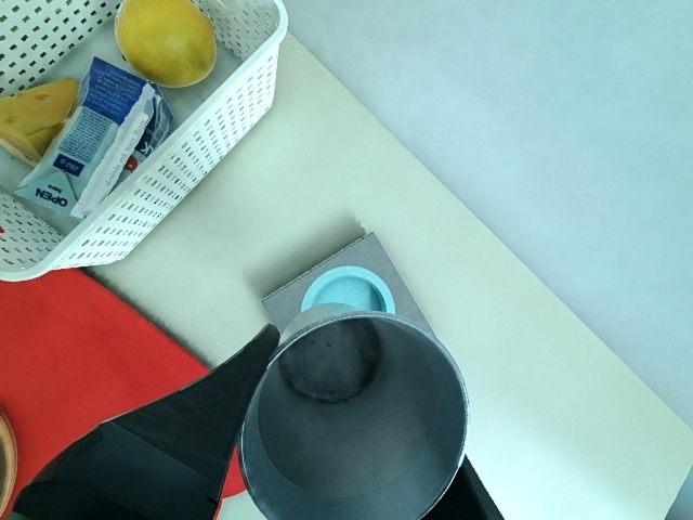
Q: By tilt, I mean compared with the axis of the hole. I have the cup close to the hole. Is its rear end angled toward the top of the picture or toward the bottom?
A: Bottom
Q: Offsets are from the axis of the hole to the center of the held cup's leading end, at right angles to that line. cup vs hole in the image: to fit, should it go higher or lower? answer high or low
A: high
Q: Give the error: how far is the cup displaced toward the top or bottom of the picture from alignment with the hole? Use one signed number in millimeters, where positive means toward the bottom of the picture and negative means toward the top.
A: +10.7 mm
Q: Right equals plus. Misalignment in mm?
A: -28.0 mm
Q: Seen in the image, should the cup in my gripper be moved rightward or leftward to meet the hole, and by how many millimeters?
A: Rightward, 28.0 mm
